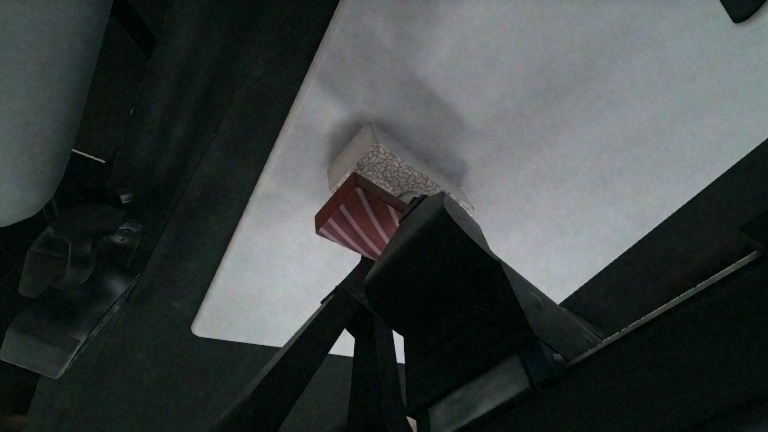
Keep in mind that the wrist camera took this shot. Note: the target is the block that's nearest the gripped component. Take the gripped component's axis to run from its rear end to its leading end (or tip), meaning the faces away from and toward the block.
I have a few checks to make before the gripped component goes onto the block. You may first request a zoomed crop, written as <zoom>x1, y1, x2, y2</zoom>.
<zoom>290, 90, 530, 330</zoom>
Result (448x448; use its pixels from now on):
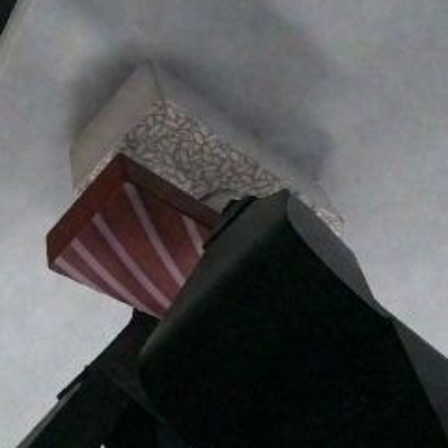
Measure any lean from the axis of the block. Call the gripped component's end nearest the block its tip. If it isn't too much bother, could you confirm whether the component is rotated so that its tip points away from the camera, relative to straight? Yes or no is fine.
No
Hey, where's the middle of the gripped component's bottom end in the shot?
[216, 269]
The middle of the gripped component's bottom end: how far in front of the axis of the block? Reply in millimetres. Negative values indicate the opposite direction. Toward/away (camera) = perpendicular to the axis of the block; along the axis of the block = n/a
7.8
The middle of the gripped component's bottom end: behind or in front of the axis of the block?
in front
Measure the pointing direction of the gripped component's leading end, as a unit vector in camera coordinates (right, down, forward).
[-0.21, -0.64, 0.74]
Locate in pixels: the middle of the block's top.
[220, 216]
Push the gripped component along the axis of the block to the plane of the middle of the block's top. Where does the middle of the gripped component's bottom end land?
[192, 202]
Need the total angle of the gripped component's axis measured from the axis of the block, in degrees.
2°
